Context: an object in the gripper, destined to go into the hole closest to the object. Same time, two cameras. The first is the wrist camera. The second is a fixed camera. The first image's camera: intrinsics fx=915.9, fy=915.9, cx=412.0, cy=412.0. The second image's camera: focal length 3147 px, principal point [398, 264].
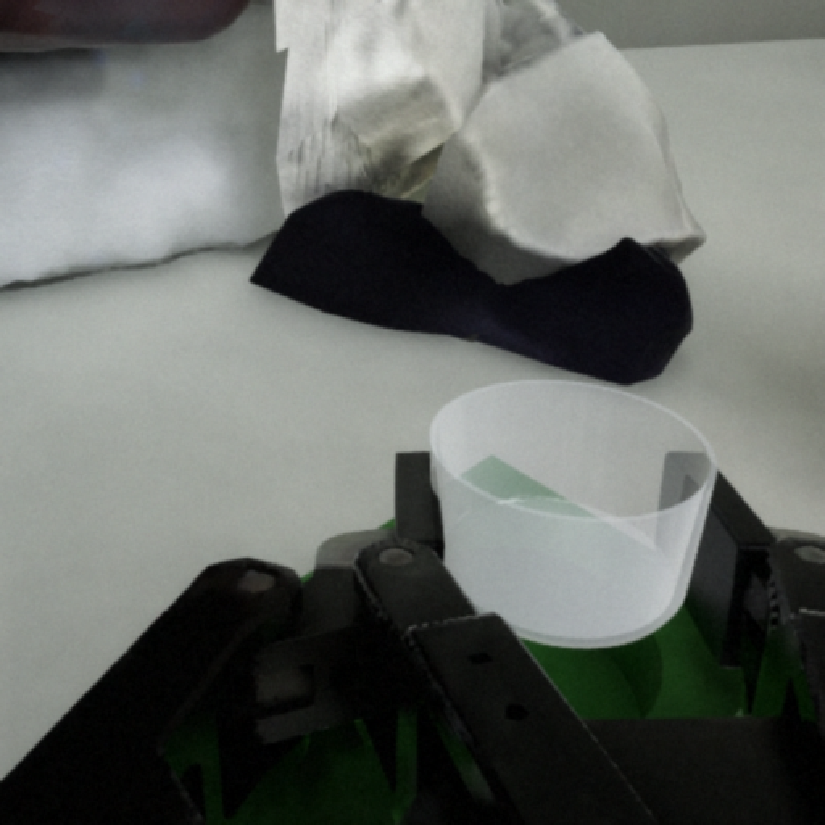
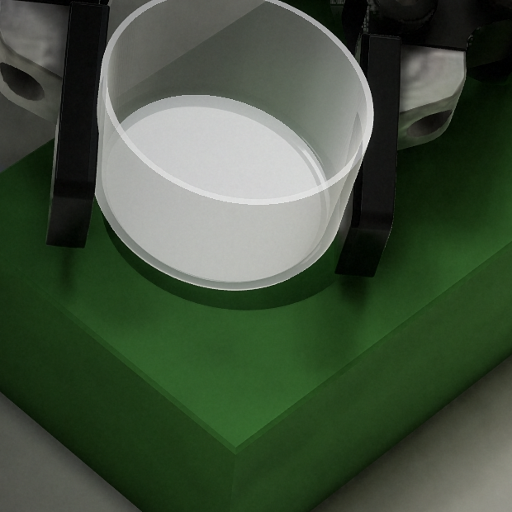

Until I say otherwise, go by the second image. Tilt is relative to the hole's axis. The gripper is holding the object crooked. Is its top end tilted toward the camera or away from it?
toward

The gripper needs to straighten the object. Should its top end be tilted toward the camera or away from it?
away

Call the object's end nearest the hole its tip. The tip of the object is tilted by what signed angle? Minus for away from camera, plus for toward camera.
-5°

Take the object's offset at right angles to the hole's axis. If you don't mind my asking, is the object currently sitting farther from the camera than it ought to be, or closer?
closer

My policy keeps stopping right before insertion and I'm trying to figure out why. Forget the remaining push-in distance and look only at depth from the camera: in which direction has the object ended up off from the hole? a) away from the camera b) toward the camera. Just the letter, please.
b

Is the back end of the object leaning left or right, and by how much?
Right, 5°

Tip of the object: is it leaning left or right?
Left.

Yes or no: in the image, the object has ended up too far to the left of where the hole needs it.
Yes

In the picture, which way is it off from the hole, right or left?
left

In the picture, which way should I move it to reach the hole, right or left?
right
